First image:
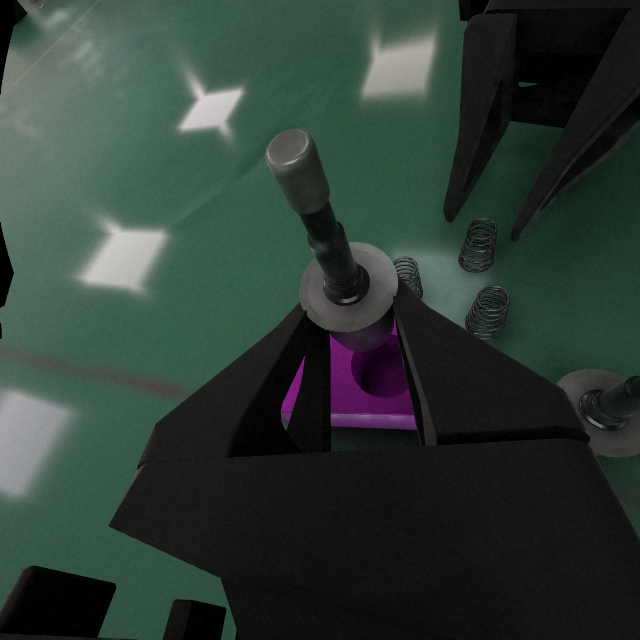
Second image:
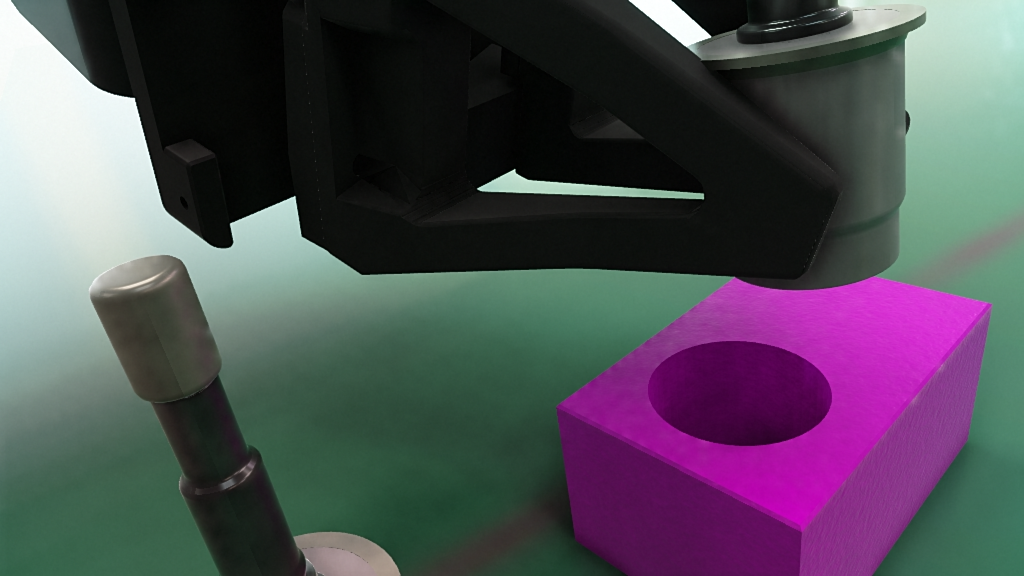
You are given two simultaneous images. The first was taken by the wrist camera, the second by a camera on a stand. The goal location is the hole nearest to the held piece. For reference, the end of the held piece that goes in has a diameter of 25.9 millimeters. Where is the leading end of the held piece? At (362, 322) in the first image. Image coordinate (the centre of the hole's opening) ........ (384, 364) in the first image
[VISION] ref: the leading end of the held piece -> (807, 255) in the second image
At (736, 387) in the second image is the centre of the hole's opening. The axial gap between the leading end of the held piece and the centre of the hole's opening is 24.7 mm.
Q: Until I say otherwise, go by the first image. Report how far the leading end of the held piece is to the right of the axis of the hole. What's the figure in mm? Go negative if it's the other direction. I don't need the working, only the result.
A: -3.1

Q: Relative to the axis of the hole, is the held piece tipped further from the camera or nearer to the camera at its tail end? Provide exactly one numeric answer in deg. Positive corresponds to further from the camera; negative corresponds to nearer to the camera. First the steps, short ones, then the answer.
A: If it were straight, the held piece would be seen about 28° from end-on
It's seen about 23° from end-on
Its tail end leans 28 - 23 = 5° nearer to the camera, so its leading end points further from the camera
Answer: -5

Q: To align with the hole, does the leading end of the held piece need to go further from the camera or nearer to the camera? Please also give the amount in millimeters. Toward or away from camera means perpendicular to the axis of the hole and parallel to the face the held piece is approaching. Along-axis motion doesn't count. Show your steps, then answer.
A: The first image: leading end at (362, 322), hole at (384, 364)
The second image: leading end at (807, 255), hole at (736, 387)
Let g be the gap along the axis, d the offset away from the first image's camera, and s the offset to the right in the first image
s ≈ -3.1 mm
In the first image it looks 17.7 mm out along the axis: 0.35 g + 0.94 d + 0.03 s = 17.7
In the second image it looks 20.3 mm out along the axis: 0.81 g - 0.15 d - 0.57 s = 20.3
Solving: g = 24.7 mm, d = 9.7 mm
Answer: nearer, 9.7 mm
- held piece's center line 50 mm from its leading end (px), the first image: (333, 253)
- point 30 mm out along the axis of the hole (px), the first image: (375, 336)
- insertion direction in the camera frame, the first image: [0.27, 0.45, 0.85]
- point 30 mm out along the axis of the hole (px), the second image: (736, 225)
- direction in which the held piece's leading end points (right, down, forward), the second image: [0.22, 0.90, 0.39]
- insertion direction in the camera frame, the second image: [0.14, 0.88, 0.45]
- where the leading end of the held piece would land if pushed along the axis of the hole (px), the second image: (801, 388)
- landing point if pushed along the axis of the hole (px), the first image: (371, 346)

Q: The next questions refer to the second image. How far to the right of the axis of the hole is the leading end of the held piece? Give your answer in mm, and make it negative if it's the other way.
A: +10.2

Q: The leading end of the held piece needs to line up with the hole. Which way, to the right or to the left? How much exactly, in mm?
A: left, 10.2 mm

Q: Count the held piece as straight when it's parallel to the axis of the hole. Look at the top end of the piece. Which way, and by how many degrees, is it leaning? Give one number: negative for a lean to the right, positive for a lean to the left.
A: +5°

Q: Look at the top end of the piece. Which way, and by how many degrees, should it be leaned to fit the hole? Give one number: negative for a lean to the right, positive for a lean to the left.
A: -5°
